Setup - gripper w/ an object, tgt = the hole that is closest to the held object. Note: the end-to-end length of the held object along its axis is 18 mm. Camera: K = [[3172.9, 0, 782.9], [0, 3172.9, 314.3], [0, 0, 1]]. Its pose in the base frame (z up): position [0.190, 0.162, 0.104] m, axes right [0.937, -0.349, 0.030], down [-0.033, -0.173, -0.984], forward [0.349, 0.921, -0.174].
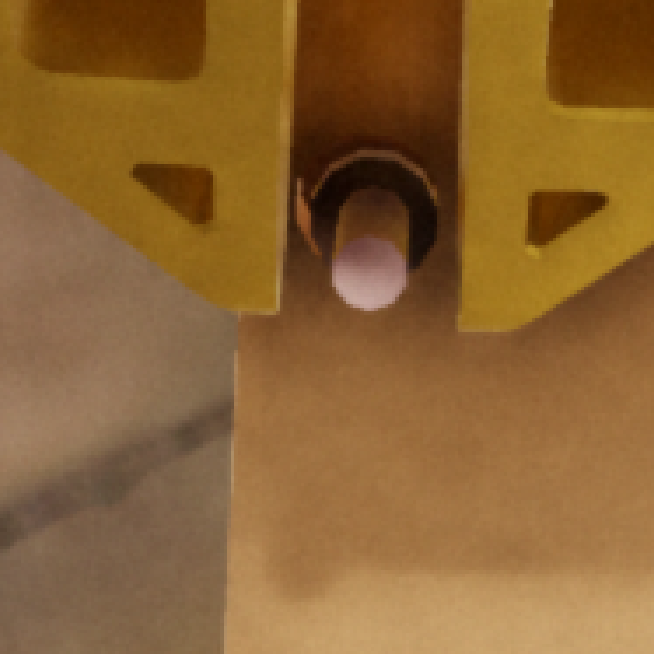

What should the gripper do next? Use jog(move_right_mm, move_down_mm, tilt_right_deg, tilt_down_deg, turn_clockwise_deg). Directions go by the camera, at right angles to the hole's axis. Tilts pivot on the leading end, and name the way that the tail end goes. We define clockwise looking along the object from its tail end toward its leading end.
jog(-0.5, -0.1, 0, -3, 0)

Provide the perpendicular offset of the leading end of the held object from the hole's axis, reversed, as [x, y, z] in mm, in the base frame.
[-0.5, 0.1, 0.1]

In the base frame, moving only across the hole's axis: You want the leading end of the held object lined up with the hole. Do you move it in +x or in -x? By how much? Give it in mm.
0.5 mm -x

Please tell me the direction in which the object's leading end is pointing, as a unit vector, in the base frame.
[0.23, 0.97, 0.06]
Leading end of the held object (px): (374, 211)
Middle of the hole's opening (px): (366, 204)
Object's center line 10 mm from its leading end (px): (373, 244)
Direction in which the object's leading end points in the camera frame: [-0.12, -0.24, 0.96]

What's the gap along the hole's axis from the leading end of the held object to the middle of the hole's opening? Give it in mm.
Unclear when looking along the axis: roughly 0 to 14 mm. A look from the side would settle it.
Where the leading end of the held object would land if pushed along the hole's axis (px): (374, 205)
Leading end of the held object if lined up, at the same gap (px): (366, 210)
